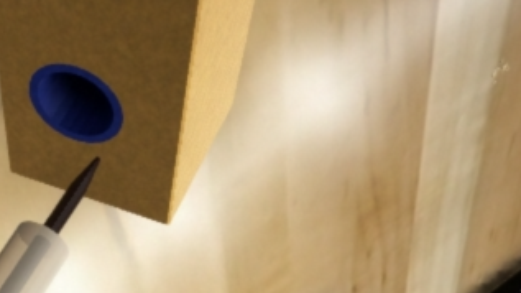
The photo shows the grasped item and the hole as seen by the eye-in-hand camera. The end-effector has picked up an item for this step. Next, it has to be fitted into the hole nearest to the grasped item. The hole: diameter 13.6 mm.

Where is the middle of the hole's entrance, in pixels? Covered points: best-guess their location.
(75, 105)
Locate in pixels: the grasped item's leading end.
(98, 158)
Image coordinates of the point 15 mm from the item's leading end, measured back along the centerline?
(46, 235)
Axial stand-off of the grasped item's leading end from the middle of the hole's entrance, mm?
14.5 mm
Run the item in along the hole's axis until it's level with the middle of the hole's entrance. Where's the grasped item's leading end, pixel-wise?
(138, 89)
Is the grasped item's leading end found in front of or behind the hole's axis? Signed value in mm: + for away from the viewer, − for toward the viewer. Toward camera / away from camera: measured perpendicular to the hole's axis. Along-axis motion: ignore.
-10.6
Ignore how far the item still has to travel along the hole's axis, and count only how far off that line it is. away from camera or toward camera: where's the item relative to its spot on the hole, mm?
toward camera, 10.6 mm
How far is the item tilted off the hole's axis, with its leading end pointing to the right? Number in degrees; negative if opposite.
3
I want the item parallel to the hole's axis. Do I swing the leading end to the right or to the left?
left
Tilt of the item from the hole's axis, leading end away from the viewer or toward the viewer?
toward
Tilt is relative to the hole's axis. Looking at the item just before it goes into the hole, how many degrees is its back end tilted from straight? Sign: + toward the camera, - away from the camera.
-2°
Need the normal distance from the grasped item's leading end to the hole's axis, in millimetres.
12.9
